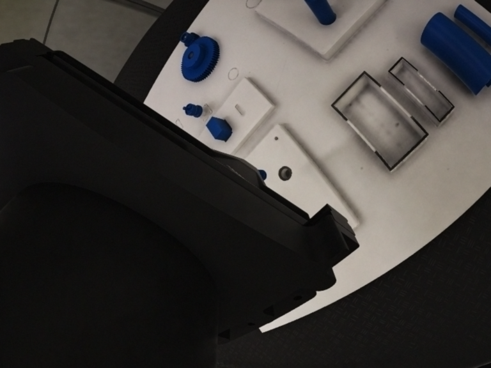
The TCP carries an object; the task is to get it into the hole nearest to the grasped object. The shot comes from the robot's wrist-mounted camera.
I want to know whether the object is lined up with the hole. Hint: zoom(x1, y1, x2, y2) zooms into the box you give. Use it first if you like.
zoom(230, 130, 330, 230)
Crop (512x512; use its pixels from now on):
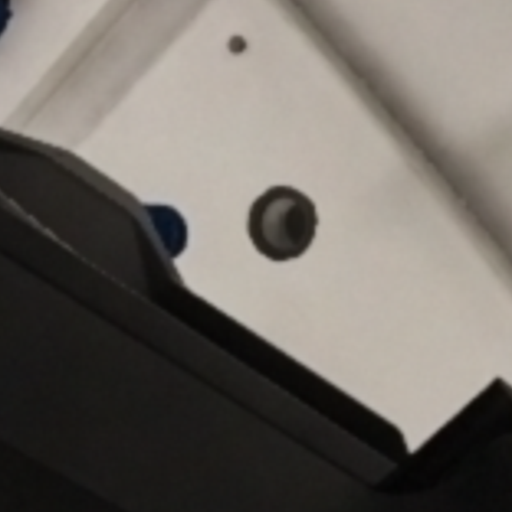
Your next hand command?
Swing the object's rear end 6° further from the camera, pivoting on its leading end. Move the object 1.6 mm toward the top of the picture and 1.5 mm further from the camera. Then push it straight in.
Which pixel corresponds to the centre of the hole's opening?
(281, 223)
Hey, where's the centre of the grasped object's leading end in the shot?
(161, 233)
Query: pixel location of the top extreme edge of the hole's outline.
(281, 197)
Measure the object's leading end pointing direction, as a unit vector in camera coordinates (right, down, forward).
[0.51, -0.05, 0.86]
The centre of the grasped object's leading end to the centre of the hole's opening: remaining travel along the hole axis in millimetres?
40.0 mm
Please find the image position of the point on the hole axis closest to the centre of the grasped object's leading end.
(151, 221)
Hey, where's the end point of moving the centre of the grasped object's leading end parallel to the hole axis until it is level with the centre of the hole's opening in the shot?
(290, 233)
